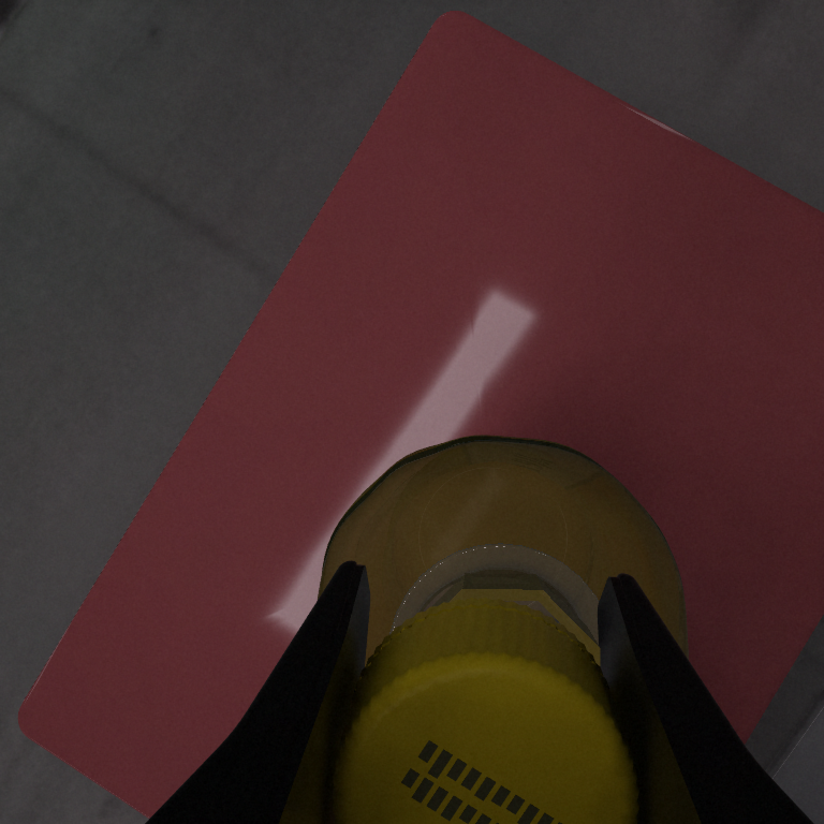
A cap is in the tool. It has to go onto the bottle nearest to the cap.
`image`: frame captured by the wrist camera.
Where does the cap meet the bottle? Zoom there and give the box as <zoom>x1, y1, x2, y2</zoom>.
<zoom>270, 414, 680, 824</zoom>
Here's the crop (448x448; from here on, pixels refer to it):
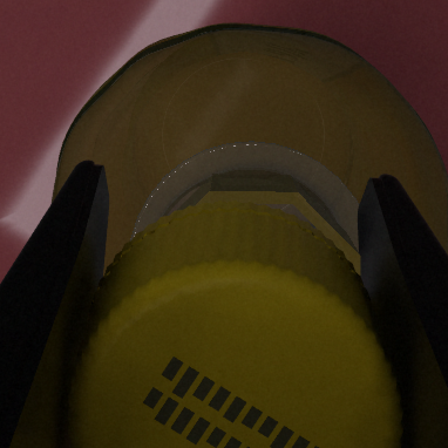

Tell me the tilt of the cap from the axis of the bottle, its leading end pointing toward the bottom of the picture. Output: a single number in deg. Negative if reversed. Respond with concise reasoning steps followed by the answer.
Leading end at x=231, y=340
10 mm back along its center line: x=232, y=382
If it were straight, that would be at x=230, y=368
The difference has a component of 14.4 px toward the bottom of the picture
At about 10.1 px/mm, that's 14.4 / 10.1 = 1.4 mm
Its tail end leans asin(1.4 / 10) = 8° that way, so its leading end points toward the top of the picture
=> -8

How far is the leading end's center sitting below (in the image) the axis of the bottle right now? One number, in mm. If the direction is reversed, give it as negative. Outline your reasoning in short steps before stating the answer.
Leading end at x=231, y=340, bottle at x=253, y=297
Gap along the axis ≈ 6.5 mm
Pushed straight on, it lands at x=231, y=325
Its miss has a component of 27.6 px toward the bottom of the picture
Scale that way ≈ 8.72 px/mm
Offset = 27.6 / 8.72 = 3.2 mm
=> 3.2

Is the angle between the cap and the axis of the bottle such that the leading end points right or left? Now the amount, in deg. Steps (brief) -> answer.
Leading end at x=231, y=340
10 mm back along its center line: x=232, y=382
If it were straight, that would be at x=230, y=368
The difference has a component of 1.5 px right
At about 9.97 px/mm, that's 1.5 / 9.97 = 0.2 mm
Its tail end leans asin(0.2 / 10) = 1° that way, so its leading end points left
=> left, 1°

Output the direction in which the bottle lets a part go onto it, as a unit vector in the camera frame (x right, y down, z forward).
[0.08, 0.05, 1.00]

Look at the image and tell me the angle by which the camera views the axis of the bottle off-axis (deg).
13°

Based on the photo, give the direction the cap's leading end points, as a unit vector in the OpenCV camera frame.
[0.06, -0.10, 0.99]

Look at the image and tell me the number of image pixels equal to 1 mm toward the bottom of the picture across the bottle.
8.7
